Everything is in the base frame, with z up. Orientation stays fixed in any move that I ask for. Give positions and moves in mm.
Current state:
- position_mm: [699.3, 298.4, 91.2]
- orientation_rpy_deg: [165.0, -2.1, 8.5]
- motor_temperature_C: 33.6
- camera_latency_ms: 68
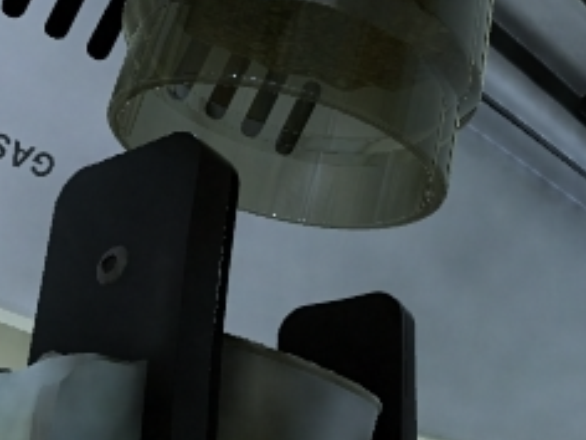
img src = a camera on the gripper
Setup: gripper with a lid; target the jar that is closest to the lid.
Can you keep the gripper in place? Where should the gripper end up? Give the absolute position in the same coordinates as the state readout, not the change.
[699.3, 298.4, 91.2]
